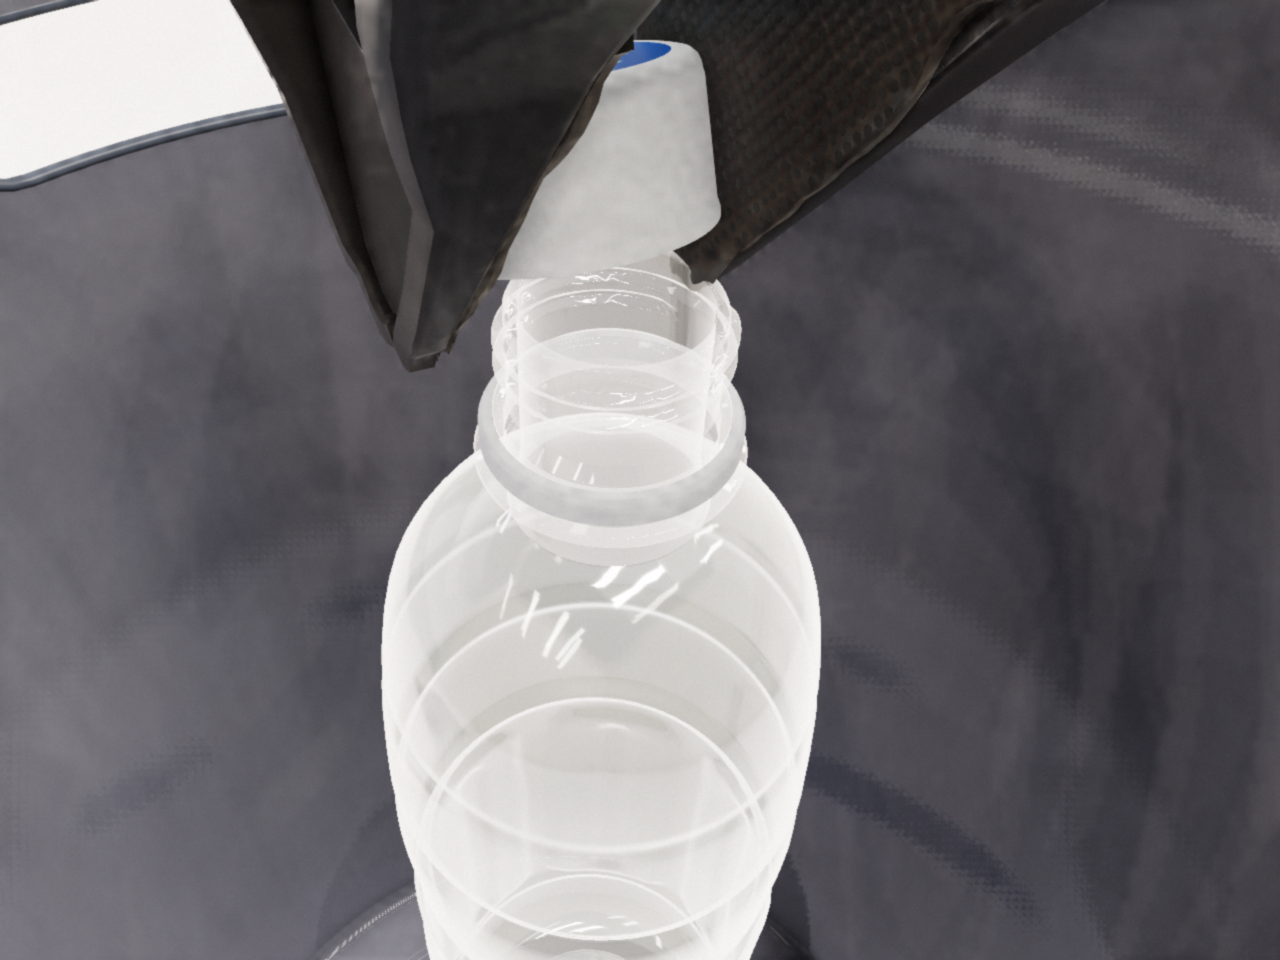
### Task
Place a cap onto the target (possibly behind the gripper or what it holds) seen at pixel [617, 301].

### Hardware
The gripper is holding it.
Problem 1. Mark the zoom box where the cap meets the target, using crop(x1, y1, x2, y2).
crop(300, 30, 870, 600)
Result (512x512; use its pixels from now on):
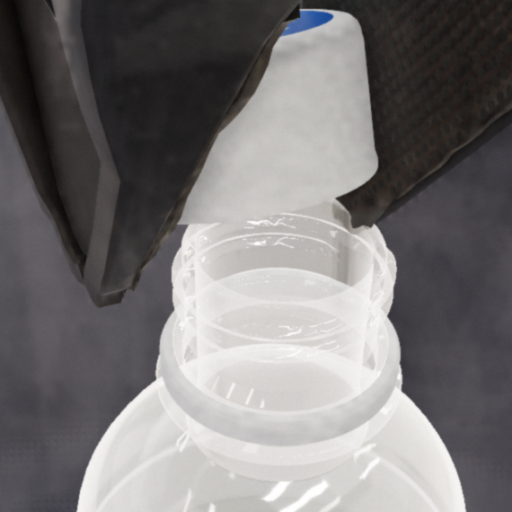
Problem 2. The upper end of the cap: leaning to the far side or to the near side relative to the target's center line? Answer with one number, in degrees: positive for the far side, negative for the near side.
+17
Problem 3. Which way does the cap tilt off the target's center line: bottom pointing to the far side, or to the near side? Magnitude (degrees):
near side, 17°
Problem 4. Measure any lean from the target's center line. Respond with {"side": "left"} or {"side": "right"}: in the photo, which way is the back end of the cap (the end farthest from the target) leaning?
{"side": "left"}
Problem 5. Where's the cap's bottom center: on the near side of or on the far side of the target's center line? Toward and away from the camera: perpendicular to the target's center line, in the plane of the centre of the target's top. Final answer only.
far side
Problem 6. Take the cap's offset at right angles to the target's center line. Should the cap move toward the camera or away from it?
toward
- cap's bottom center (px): (243, 180)
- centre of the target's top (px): (284, 243)
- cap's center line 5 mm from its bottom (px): (237, 137)
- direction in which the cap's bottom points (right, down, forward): [0.12, 0.88, 0.46]
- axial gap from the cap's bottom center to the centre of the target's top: 7.7 mm
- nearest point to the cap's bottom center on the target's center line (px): (287, 188)
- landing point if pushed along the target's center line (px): (243, 235)
